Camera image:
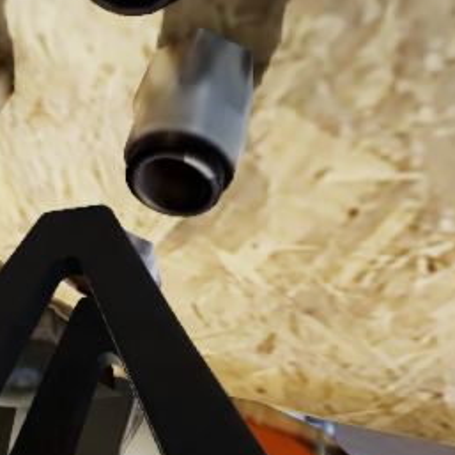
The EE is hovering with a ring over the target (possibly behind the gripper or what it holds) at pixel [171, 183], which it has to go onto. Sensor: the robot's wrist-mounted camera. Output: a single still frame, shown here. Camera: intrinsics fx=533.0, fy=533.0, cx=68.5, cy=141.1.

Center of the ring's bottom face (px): (101, 255)
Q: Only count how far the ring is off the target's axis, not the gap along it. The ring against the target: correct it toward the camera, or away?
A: toward the camera
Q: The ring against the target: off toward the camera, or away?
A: away
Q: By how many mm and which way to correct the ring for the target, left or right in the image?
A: 9.5 mm right
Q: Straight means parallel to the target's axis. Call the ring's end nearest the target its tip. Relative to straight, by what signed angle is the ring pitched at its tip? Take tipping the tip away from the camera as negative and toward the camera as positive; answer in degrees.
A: +3°
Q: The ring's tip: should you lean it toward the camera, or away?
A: away
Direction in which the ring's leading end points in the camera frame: [0.33, -0.67, 0.66]
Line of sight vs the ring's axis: 58°
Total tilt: 3°
